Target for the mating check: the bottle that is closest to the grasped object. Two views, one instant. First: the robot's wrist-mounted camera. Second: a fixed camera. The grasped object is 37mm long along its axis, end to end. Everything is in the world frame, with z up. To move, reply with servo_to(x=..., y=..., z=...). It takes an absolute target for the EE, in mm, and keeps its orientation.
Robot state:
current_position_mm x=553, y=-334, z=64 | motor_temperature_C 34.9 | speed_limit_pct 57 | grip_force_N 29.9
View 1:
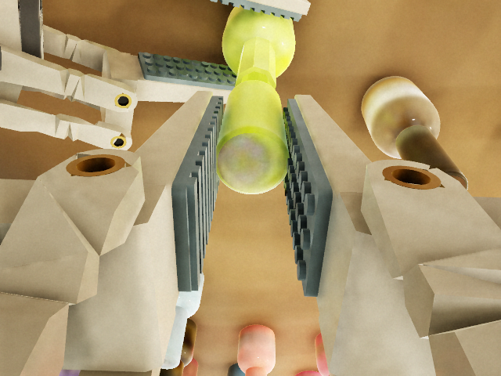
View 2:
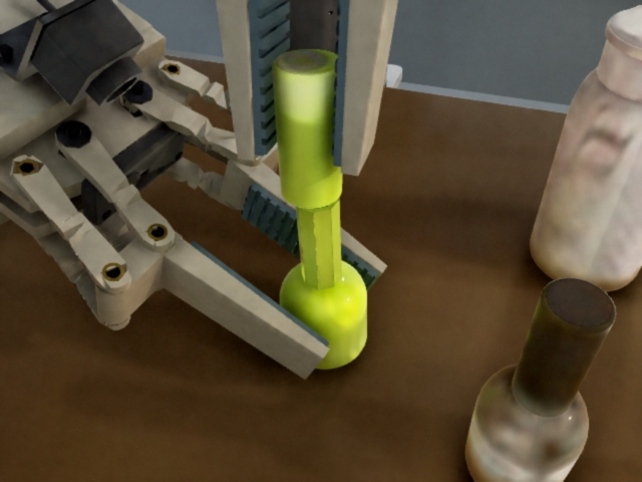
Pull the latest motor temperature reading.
34.9 C
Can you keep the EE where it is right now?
servo_to(x=553, y=-334, z=64)
